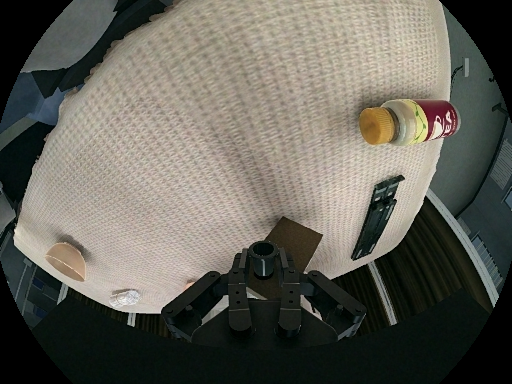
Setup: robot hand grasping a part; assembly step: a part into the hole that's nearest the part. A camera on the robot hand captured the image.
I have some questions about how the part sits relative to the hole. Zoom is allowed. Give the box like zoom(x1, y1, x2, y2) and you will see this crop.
zoom(220, 220, 320, 320)
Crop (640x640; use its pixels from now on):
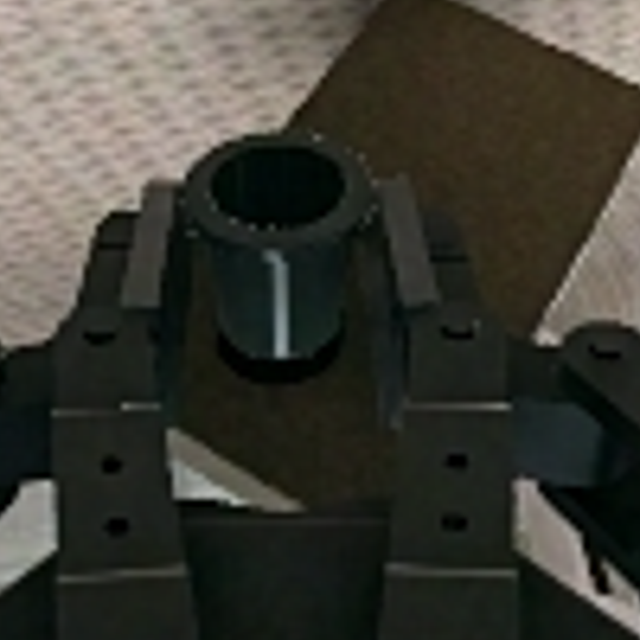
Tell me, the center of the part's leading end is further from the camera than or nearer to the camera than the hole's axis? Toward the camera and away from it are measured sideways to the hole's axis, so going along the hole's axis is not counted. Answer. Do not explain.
nearer
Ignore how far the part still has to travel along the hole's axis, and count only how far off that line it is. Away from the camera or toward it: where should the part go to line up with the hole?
Away from it
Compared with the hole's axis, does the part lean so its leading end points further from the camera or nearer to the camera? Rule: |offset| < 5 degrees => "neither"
nearer
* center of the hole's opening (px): (278, 323)
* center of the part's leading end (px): (280, 320)
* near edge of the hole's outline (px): (276, 385)
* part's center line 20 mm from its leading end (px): (278, 234)
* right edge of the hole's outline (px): (347, 323)
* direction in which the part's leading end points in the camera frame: [0.04, 0.93, 0.36]
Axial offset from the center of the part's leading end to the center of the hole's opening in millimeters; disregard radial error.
Can't tell exactly at this size: probably 11 to 34 mm. A closer look would help.
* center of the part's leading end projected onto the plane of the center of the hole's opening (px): (279, 351)
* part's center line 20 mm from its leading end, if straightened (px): (281, 269)
